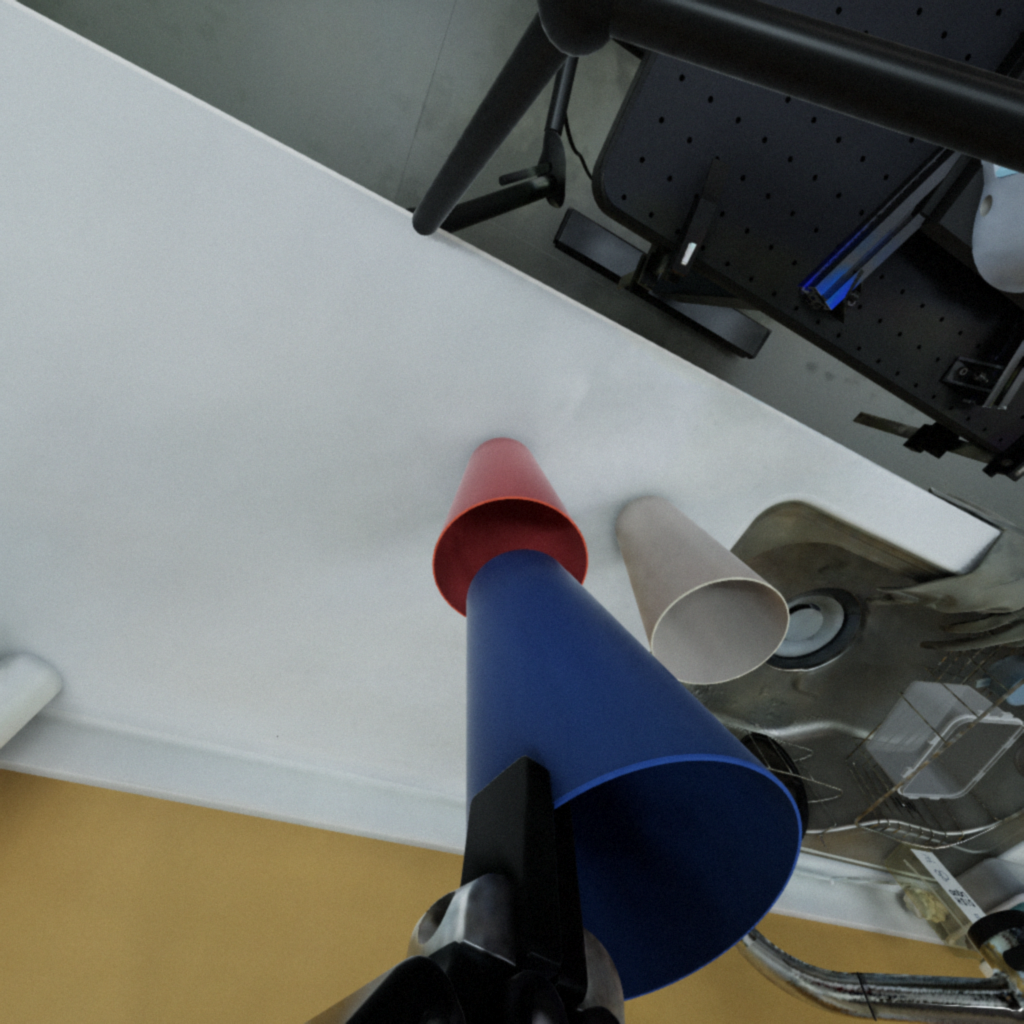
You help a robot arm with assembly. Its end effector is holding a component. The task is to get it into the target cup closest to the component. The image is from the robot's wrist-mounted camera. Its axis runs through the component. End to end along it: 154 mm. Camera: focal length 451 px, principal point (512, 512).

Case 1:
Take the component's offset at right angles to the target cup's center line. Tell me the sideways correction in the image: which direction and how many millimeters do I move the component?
Left, 2.8 mm
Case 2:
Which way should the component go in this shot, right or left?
It should go left.
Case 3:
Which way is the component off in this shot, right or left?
It's off to the right.
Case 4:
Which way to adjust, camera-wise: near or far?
Near.
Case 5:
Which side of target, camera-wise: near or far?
Far.
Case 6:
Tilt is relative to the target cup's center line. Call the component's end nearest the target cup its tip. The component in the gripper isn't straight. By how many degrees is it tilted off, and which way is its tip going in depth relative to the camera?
7°, tip away from the camera
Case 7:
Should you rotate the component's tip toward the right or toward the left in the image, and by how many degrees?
Toward the right, 9°
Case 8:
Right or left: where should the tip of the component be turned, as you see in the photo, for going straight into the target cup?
right
